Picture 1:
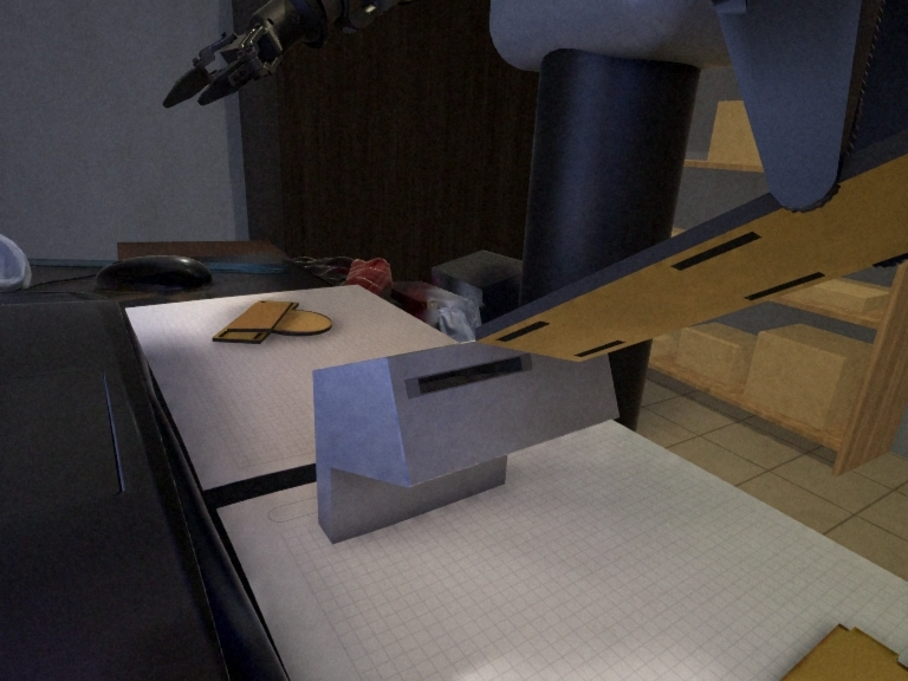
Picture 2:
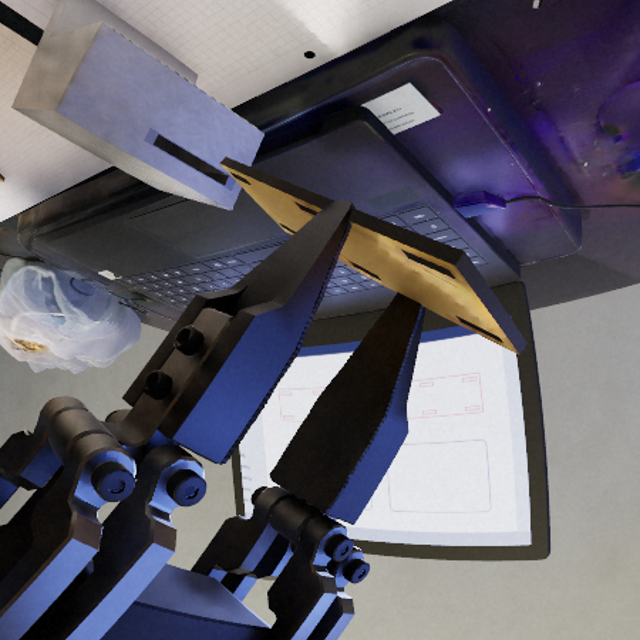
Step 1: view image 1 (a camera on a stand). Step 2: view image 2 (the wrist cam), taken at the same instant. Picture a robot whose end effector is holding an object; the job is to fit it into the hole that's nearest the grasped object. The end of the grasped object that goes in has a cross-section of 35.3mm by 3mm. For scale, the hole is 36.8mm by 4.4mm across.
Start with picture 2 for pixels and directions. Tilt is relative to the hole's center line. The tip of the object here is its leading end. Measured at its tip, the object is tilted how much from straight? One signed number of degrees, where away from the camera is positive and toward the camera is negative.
+12°

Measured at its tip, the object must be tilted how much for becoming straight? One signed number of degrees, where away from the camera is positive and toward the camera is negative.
-12°

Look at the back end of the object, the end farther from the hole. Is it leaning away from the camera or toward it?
Toward it

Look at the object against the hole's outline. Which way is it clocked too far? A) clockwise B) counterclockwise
A

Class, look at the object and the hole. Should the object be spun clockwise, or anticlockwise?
anticlockwise

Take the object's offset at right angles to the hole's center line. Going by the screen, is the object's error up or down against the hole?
The error is down on the screen.

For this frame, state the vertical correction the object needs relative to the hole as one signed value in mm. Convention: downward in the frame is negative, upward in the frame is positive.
+7.3 mm

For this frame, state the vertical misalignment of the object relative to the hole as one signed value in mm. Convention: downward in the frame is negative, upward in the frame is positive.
-7.3 mm

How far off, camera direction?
4.4 mm too far from the camera.

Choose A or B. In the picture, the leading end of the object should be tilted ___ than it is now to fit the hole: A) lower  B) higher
A
